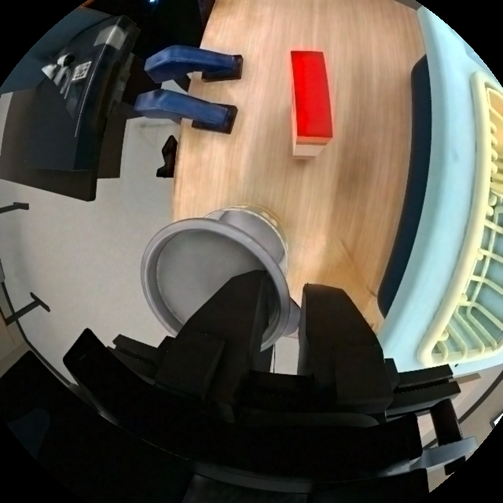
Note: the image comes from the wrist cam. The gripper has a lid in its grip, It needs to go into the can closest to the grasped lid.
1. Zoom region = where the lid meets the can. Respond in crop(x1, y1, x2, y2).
crop(80, 150, 300, 370)
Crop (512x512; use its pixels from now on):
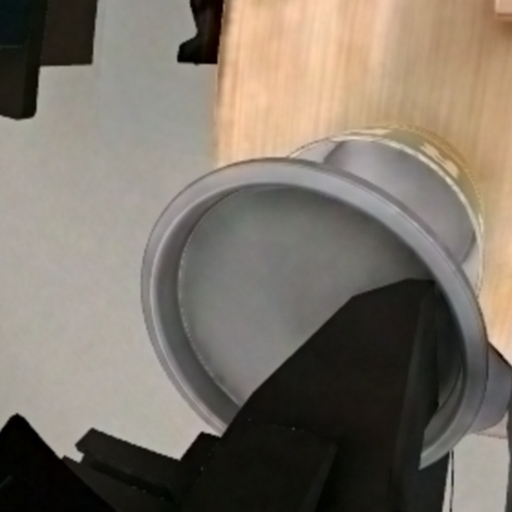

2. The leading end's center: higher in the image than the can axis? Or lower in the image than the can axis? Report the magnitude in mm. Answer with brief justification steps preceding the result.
Leading end at (309, 328), can at (357, 261)
Gap along the axis ≈ 36.8 mm
Pushed straight in, it lands at (357, 261)
Its miss has a component of 0.4 px up in the image
Scale that way ≈ 3.67 px/mm
Offset = 0.4 / 3.67 = 0.1 mm
Answer: 0.1 mm higher

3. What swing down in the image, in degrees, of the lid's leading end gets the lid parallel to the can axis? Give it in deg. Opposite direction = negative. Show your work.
Leading end at (309, 328)
10 mm back along its center line: (288, 357)
If it were straight, that would be at (290, 355)
The difference has a component of 2.9 px down in the image
At about 5.0 px/mm, that's 2.9 / 5.0 = 0.6 mm
Its tail end leans asin(0.6 / 10) = 3° that way, so its leading end points up in the image
Answer: 3

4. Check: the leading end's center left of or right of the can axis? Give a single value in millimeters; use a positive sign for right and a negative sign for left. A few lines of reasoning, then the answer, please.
Leading end at (309, 328), can at (357, 261)
Gap along the axis ≈ 36.8 mm
Pushed straight in, it lands at (357, 261)
Its miss has a component of 0.8 px right
Scale that way ≈ 3.79 px/mm
Offset = 0.8 / 3.79 = 0.2 mm
Answer: 0.2

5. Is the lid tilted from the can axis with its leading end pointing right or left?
right
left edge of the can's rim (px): (248, 254)
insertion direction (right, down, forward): [0.17, -0.29, 0.94]
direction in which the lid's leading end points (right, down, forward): [0.21, -0.35, 0.91]
